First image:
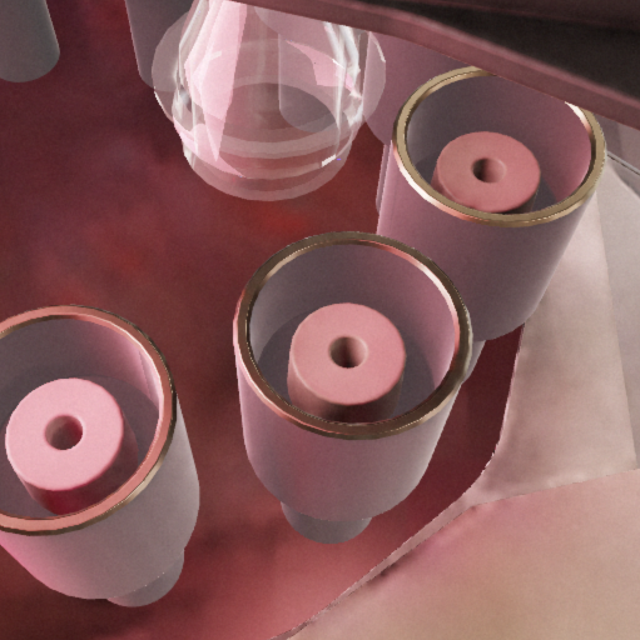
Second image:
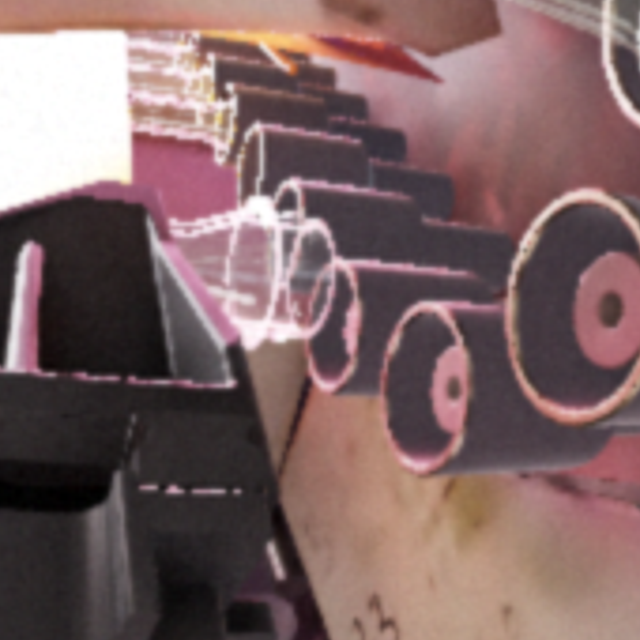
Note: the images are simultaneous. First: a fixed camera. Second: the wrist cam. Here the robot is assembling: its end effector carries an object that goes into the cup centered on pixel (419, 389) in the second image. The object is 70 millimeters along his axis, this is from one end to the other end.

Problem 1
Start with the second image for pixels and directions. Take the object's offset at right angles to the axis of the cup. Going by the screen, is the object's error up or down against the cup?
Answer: The error is up on the screen.
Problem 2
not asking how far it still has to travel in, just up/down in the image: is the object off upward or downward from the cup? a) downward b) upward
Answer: b
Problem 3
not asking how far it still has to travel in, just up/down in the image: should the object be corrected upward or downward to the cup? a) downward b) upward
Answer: a
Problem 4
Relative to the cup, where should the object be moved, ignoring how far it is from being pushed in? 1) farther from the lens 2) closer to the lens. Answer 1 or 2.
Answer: 2
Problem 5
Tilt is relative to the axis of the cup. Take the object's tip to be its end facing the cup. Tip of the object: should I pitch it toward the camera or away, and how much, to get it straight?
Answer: Toward, 2.8°
